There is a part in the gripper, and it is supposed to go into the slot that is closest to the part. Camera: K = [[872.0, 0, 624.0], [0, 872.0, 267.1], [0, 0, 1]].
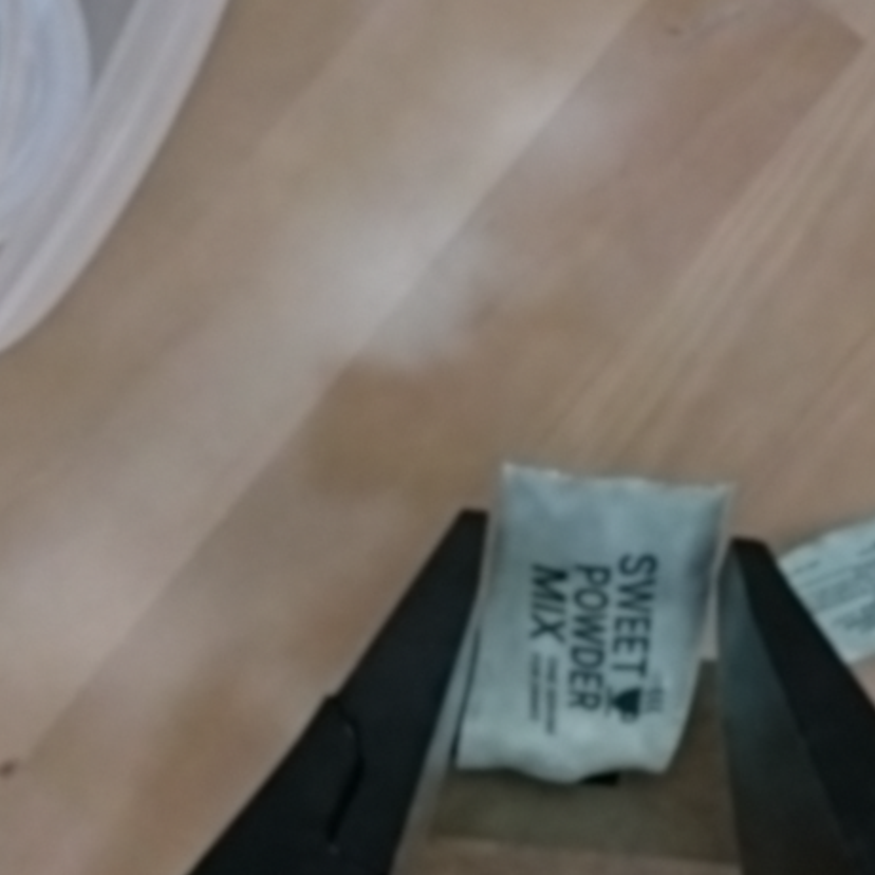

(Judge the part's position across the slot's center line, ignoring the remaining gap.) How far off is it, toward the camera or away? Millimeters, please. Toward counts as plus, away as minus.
+2.0 mm
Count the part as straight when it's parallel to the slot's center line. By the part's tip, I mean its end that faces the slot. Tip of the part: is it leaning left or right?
Right.
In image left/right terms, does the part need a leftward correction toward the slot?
Yes
